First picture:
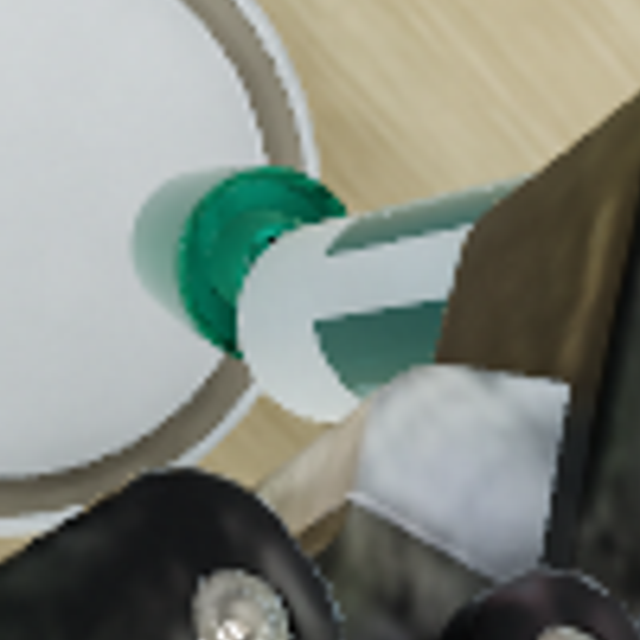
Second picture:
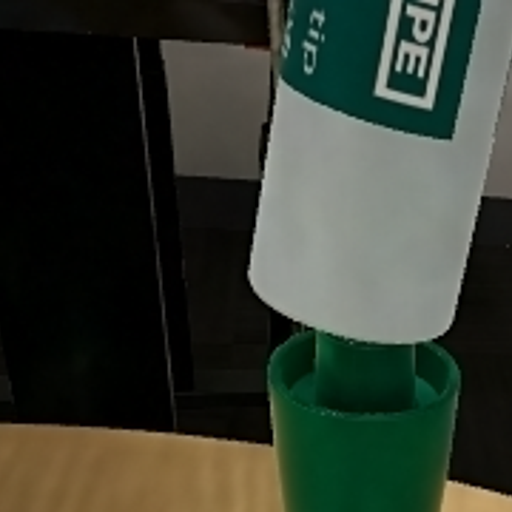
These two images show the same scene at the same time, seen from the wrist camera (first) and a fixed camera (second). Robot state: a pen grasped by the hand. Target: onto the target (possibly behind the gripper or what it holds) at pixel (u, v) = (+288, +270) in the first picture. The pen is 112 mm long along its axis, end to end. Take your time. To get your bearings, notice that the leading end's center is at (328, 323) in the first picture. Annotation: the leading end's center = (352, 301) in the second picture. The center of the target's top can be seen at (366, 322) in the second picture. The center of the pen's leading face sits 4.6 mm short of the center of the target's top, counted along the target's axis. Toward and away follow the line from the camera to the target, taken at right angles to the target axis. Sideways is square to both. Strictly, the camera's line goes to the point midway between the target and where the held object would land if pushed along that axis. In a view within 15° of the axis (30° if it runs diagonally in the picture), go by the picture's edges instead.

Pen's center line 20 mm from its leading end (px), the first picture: (420, 307)
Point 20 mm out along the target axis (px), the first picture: (365, 293)
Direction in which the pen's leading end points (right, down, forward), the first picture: [-0.41, 0.25, 0.88]
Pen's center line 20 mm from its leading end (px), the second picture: (395, 75)
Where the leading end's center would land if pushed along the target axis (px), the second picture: (351, 345)
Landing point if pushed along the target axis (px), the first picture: (311, 317)

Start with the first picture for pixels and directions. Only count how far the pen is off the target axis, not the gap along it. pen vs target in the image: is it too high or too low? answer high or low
low

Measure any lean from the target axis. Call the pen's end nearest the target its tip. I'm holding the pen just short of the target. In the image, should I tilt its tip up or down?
Up

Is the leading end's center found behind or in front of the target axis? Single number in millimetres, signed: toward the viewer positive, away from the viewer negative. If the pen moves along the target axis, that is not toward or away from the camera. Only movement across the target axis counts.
-3.6
